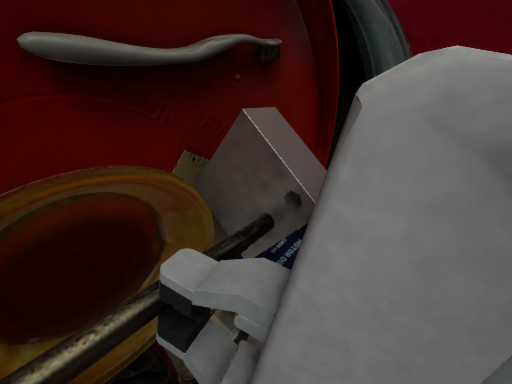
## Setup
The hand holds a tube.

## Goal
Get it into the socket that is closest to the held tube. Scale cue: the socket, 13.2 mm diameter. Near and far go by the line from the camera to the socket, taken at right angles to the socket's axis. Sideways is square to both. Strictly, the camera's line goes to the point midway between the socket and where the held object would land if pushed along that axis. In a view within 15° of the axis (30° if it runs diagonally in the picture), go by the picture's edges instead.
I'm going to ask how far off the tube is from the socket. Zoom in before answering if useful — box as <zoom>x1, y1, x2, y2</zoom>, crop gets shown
<zoom>220, 170, 320, 270</zoom>
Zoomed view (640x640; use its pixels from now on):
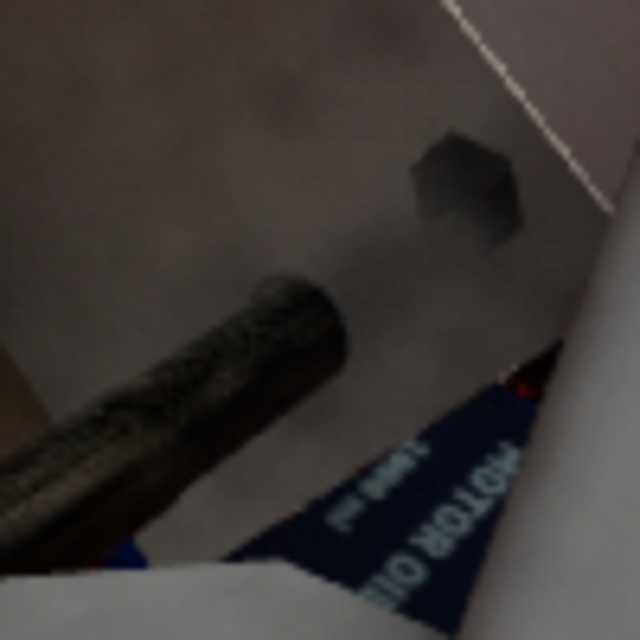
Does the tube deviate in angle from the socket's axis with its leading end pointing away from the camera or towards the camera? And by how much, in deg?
Towards, 1°
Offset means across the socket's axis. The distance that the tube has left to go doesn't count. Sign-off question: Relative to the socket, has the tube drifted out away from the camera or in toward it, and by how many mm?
In toward the camera, 4 mm
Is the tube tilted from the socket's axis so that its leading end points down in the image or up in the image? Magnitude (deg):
Up, 1°
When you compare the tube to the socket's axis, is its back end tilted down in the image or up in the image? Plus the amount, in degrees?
Down, 1°
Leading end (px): x=308, y=330
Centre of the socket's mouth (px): x=297, y=328
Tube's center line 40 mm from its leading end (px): x=36, y=517
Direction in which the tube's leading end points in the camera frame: [0.63, -0.32, 0.71]
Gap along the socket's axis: 3 mm
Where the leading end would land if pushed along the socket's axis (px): x=322, y=320
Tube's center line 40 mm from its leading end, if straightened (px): x=38, y=510
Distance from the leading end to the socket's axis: 4 mm
